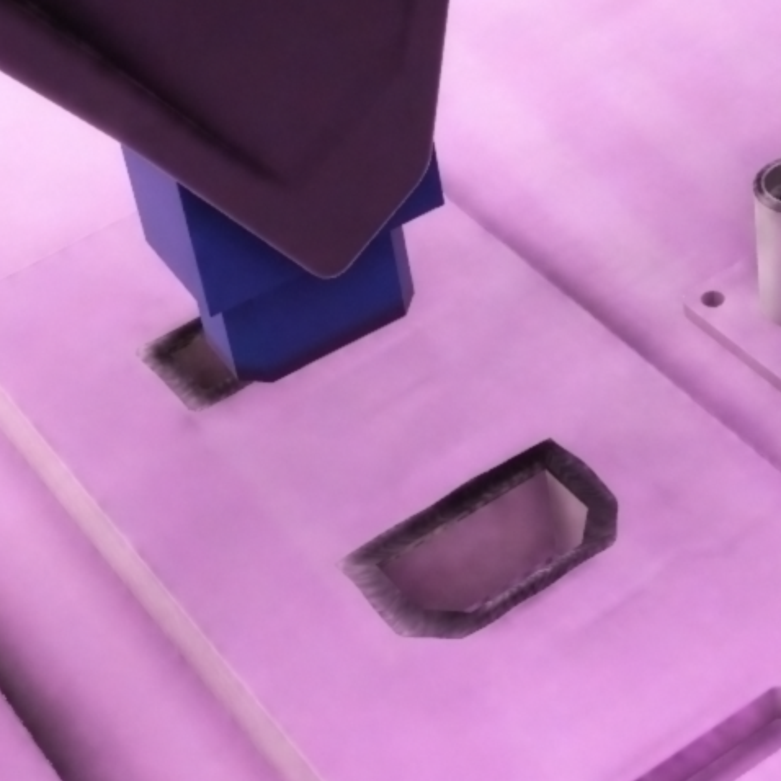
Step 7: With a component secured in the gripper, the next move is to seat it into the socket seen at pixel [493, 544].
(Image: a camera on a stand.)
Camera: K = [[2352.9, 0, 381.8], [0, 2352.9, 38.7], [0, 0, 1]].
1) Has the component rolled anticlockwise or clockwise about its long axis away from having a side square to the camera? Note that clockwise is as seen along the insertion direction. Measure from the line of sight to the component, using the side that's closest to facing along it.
anticlockwise

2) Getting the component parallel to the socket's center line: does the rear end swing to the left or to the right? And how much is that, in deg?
1° right

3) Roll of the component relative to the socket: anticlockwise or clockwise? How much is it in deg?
4° clockwise

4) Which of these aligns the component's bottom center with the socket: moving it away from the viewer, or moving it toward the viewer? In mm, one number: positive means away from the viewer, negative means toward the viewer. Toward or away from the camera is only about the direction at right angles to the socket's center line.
-5.4
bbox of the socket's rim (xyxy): [378, 469, 587, 611]
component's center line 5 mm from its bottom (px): [306, 277]
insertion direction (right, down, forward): [0.13, 0.81, 0.57]
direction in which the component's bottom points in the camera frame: [0.15, 0.82, 0.56]
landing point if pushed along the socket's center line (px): [356, 522]
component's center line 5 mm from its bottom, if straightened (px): [307, 277]
